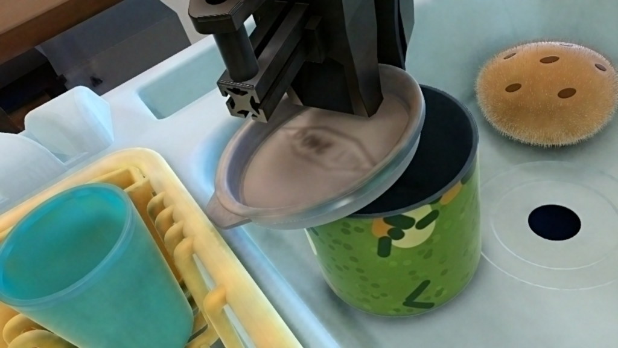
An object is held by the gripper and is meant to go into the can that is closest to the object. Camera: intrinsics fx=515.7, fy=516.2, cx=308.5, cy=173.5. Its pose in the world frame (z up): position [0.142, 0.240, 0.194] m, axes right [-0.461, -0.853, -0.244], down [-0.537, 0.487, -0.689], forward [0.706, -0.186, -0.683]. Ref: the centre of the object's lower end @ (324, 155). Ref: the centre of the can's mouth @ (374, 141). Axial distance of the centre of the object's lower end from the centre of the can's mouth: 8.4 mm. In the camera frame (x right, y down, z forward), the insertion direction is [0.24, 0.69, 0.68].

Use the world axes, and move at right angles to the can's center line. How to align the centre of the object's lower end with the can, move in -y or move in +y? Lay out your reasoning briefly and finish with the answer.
Move right ≈ 16.0 mm, along [-0.37, -0.93, 0.00]
Move away from the camera ≈ 9.9 mm, along [0.93, -0.37, 0.00]
y: 16.0 × -0.93 + 9.9 × -0.37 = -18.5 mm
Answer: -y

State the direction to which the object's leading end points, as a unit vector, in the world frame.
[-0.16, -0.13, -0.98]

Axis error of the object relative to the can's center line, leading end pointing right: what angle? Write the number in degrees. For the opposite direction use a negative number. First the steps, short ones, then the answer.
Leading end at (324, 155)
10 mm back along its center line: (310, 130)
If it were straight, that would be at (317, 130)
The difference has a component of 6.2 px left
At about 3.49 px/mm, that's 6.2 / 3.49 = 1.8 mm
Its top leans asin(1.8 / 10) = 10° that way, so its leading end points right
Answer: 10

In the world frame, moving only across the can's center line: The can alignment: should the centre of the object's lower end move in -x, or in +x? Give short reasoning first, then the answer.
Move right ≈ 16.0 mm, along [-0.37, -0.93, 0.00]
Move away from the camera ≈ 9.9 mm, along [0.93, -0.37, 0.00]
x: 16.0 × -0.37 + 9.9 × 0.93 = 3.3 mm
Answer: +x

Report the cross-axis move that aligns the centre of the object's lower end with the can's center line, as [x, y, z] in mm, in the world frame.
[3.2, -18.6, 0.0]

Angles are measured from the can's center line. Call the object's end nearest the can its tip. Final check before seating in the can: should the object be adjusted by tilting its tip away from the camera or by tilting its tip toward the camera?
It should be adjusted by tilting its tip 6° away from the camera.

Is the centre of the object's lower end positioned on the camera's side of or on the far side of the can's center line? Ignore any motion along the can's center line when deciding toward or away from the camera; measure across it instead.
camera's side

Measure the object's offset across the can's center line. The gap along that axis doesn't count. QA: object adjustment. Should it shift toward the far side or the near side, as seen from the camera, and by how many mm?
Far side, 9.9 mm

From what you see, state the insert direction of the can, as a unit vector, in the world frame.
[0.00, 0.00, -1.00]
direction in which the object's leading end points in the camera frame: [0.42, 0.70, 0.58]
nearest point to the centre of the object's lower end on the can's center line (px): (370, 121)
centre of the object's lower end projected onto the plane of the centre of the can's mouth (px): (331, 174)
